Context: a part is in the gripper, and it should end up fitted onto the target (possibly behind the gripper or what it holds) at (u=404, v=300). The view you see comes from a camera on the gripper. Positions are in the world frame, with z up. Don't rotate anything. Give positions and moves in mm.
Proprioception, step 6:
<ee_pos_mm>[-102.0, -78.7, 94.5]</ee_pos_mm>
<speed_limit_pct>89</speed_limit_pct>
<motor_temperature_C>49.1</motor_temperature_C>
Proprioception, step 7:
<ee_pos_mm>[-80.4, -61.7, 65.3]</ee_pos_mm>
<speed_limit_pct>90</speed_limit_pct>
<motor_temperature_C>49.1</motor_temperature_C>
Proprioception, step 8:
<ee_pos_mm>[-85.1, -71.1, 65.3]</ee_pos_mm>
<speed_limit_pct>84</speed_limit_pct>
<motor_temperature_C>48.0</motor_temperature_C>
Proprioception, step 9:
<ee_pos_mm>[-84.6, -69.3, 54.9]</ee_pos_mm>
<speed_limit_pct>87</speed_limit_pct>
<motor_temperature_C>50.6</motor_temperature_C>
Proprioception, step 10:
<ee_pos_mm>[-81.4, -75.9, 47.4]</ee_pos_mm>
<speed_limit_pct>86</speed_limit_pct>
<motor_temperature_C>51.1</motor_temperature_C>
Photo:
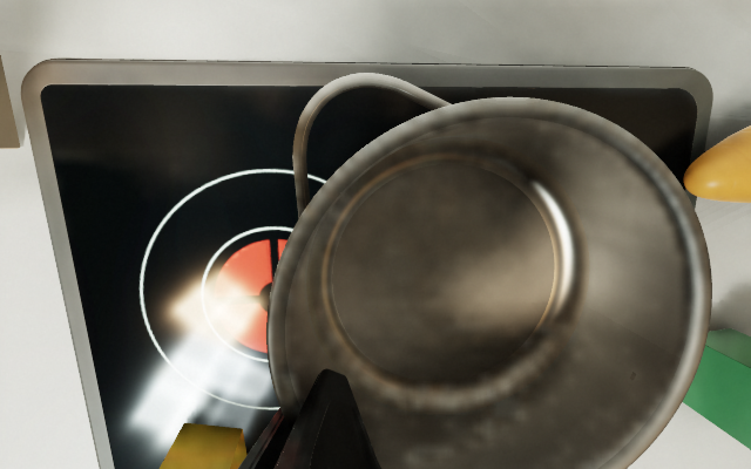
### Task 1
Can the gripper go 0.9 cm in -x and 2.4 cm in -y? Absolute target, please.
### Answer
[-90.4, -99.9, 47.4]
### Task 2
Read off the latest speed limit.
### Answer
86%
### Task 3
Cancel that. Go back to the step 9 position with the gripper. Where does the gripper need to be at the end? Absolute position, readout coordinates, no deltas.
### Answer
[-84.6, -69.3, 54.9]
